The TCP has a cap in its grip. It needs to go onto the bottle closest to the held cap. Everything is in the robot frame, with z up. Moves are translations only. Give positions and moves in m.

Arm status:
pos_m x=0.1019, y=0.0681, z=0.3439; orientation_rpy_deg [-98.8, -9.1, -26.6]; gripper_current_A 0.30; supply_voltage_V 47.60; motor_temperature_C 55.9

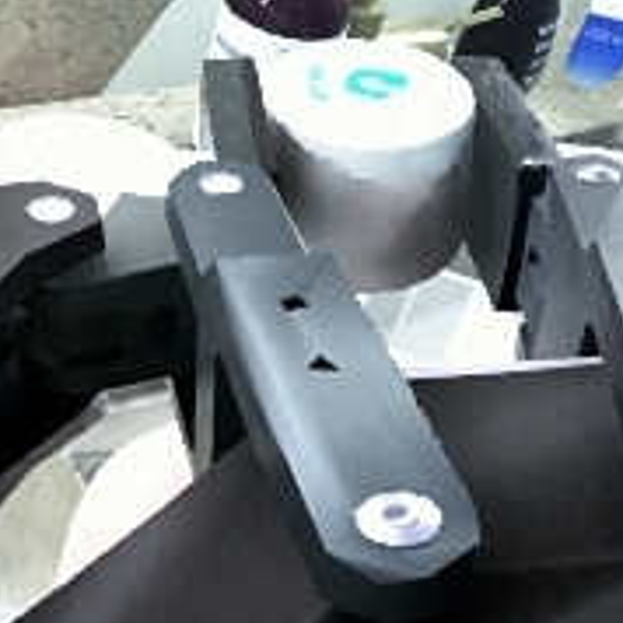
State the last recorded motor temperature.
55.9 C
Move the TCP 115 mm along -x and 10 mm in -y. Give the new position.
x=-0.0131, y=0.0581, z=0.3439
